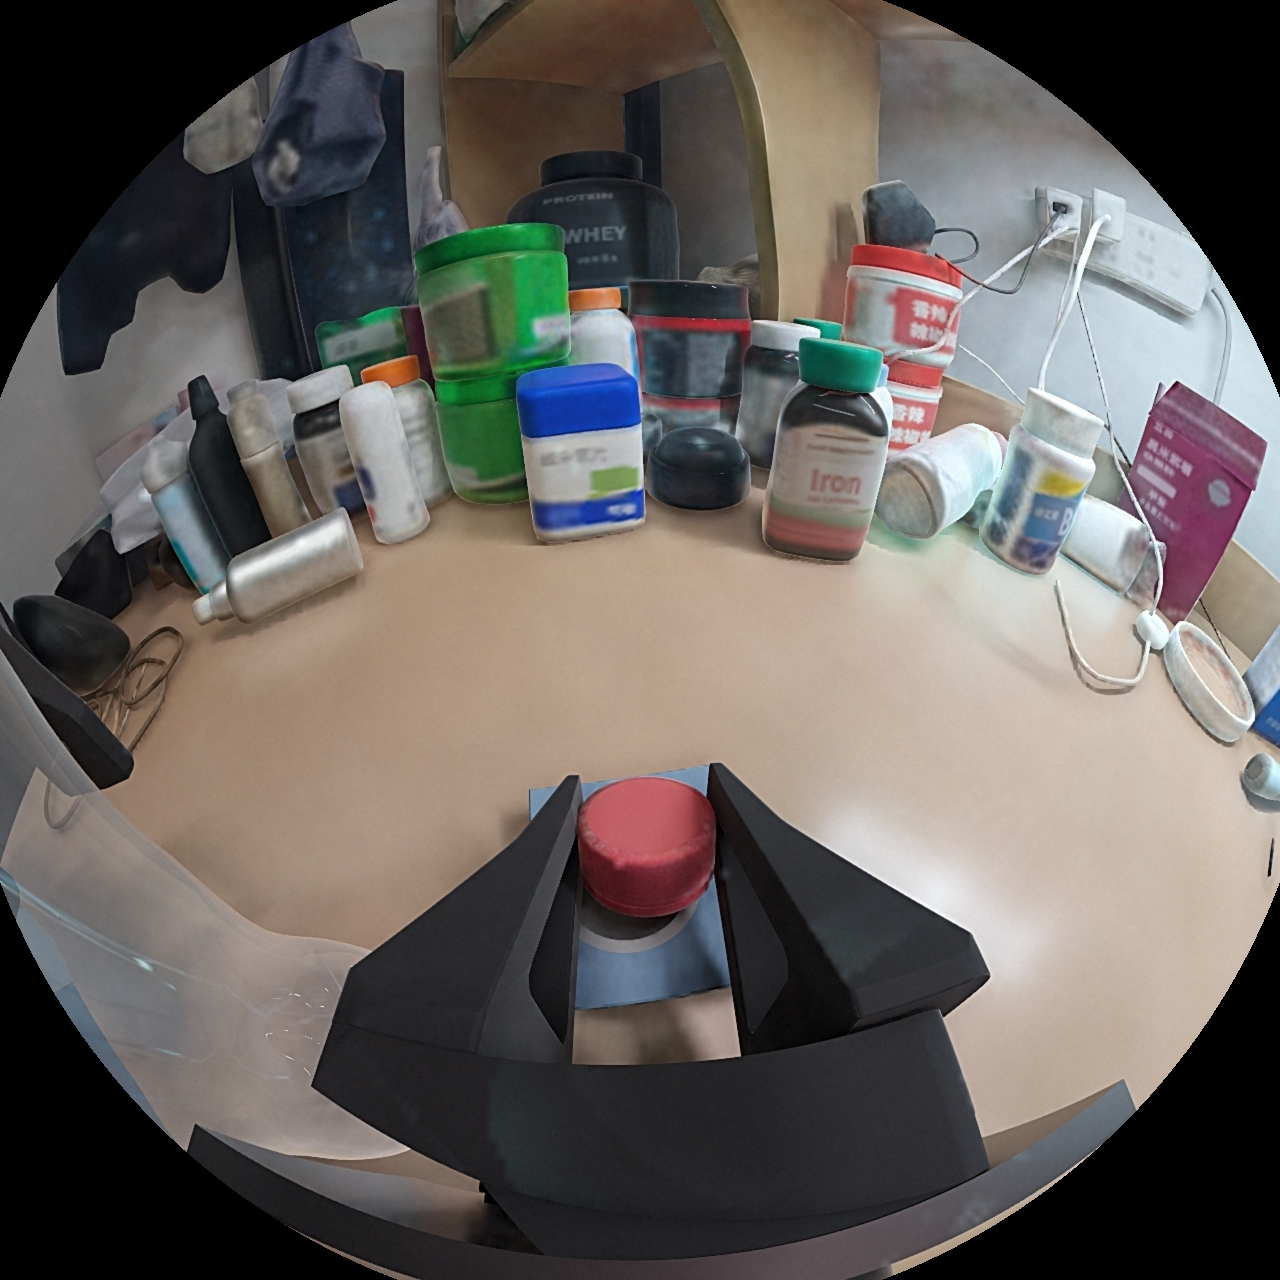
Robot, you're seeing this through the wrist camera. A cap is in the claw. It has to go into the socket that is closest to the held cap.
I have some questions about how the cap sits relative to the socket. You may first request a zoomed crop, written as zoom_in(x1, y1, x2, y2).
zoom_in(440, 760, 730, 1050)
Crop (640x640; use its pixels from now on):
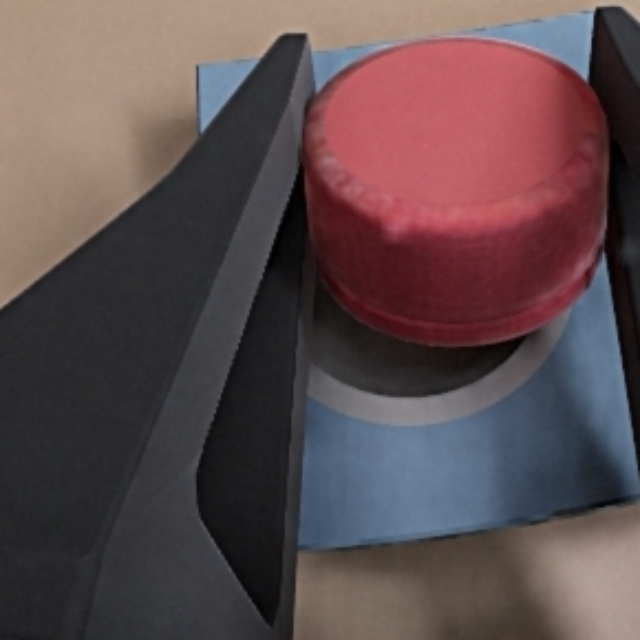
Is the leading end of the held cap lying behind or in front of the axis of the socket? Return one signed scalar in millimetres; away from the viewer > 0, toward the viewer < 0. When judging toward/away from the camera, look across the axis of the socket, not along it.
-1
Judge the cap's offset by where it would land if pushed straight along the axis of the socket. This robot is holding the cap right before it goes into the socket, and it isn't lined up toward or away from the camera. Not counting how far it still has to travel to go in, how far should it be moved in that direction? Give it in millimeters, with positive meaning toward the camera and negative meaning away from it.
-1 mm
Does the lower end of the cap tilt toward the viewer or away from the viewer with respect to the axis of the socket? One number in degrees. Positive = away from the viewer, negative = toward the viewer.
-25.6
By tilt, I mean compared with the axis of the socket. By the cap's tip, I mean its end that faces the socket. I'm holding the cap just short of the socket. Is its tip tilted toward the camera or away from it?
Toward the camera.
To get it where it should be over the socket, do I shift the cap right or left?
left
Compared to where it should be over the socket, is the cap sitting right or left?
right
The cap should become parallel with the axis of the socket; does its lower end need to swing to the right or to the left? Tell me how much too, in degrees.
right, 3.4°
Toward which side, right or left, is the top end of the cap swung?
right
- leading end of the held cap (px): (458, 237)
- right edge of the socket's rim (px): (546, 245)
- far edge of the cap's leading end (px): (438, 146)
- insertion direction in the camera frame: [0.03, 0.72, 0.70]
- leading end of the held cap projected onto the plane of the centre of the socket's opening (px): (460, 267)
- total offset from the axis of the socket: 6 mm
